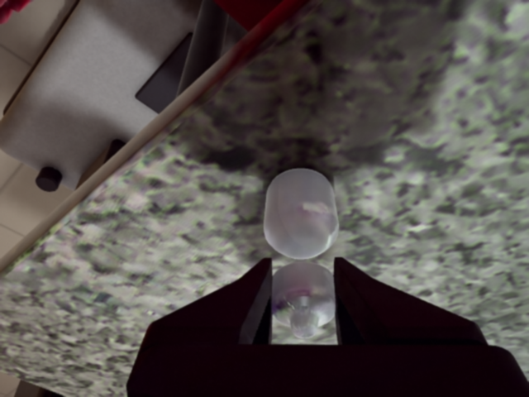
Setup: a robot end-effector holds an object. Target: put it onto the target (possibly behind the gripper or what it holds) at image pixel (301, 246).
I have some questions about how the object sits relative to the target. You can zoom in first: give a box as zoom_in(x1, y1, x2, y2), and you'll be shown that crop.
zoom_in(190, 190, 390, 390)
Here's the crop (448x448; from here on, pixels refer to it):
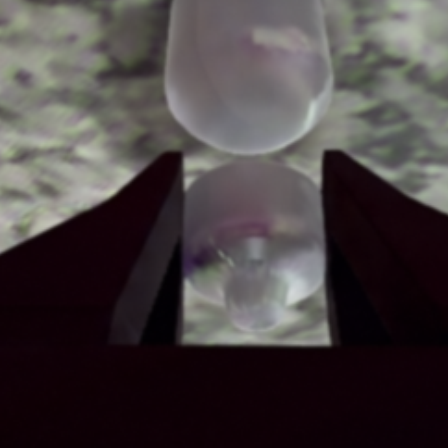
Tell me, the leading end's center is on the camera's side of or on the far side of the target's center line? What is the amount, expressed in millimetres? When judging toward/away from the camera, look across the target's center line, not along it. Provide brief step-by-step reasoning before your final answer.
Leading end at [252, 203], target at [249, 126]
Gap along the axis ≈ 17.2 mm
Pushed straight on, it lands at [249, 120]
Its miss has a component of 6.4 px towards the camera
Scale that way ≈ 3.81 px/mm
Offset = 6.4 / 3.81 = 1.7 mm
Answer: 1.7 mm to the camera's side
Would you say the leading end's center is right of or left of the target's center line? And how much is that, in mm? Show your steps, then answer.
Leading end at [252, 203], target at [249, 126]
Gap along the axis ≈ 17.2 mm
Pushed straight on, it lands at [249, 120]
Its miss has a component of 0.1 px left
Scale that way ≈ 5.9 px/mm
Offset = 0.1 / 5.9 = 0.0 mm
Answer: 0.0 mm
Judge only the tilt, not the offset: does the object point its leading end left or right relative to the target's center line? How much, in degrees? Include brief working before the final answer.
Leading end at [252, 203]
20 mm back along its center line: [256, 314]
If it were straight, that would be at [255, 315]
The difference has a component of 0.3 px right
At about 6.88 px/mm, that's 0.3 / 6.88 = 0.0 mm
Its rear end leans asin(0.0 / 20) = 0° that way
Answer: 0°
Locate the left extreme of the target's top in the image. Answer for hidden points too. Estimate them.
[199, 127]
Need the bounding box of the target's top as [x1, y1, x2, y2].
[200, 93, 299, 157]
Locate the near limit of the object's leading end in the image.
[250, 156]
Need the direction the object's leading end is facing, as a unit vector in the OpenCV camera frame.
[0.03, -0.69, 0.72]
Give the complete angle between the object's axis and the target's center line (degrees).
1
